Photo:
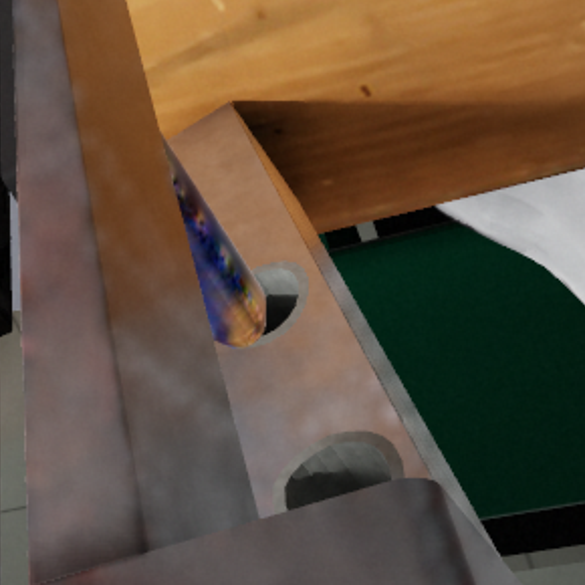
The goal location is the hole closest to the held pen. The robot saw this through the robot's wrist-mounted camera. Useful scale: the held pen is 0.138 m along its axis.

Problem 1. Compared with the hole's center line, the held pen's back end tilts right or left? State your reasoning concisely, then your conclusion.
Leading end at (243, 329)
10 mm back along its center line: (213, 284)
If it were straight, that would be at (211, 286)
The difference has a component of 3.3 px right
At about 6.38 px/mm, that's 3.3 / 6.38 = 0.5 mm
Its back end leans asin(0.5 / 10) = 3° that way, so its leading end points left
Answer: Right
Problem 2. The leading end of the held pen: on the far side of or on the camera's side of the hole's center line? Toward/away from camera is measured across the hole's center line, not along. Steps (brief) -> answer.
Leading end at (243, 329), hole at (336, 489)
Gap along the axis ≈ 24.3 mm
Pushed straight in, it lands at (317, 427)
Its miss has a component of 60.4 px away from the camera
Scale that way ≈ 5.22 px/mm
Offset = 60.4 / 5.22 = 11.6 mm
Answer: Far side
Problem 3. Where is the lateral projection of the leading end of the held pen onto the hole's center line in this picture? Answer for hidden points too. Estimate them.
(257, 386)
